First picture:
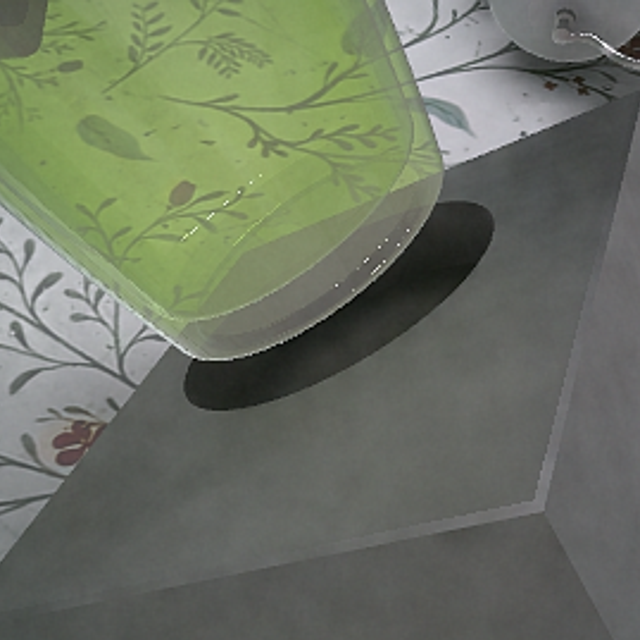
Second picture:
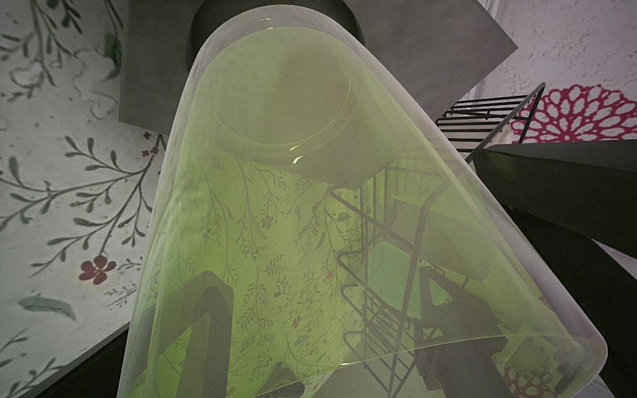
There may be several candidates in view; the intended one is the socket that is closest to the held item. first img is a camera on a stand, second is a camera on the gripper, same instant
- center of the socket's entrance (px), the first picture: (333, 298)
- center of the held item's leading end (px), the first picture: (308, 251)
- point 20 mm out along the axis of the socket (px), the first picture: (281, 211)
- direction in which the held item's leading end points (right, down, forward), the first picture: [0.54, 0.67, 0.51]
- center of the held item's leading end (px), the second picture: (282, 95)
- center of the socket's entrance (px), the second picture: (281, 81)
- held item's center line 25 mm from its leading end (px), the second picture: (295, 146)
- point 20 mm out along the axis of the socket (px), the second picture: (285, 112)
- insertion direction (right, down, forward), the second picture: [-0.14, -0.82, 0.56]
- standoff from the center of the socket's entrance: 0.0107 m
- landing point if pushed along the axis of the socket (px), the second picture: (280, 79)
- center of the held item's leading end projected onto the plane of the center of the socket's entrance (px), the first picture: (335, 297)

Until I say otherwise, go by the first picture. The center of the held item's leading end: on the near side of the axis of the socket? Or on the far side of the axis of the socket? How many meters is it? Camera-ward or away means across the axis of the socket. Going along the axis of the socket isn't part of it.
0.0003 m to the far side

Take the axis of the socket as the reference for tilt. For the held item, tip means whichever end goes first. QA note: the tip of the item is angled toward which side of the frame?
Right

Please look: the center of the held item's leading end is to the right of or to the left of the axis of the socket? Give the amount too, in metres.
0.0006 m right

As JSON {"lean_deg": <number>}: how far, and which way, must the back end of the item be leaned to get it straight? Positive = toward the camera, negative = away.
{"lean_deg": -6}
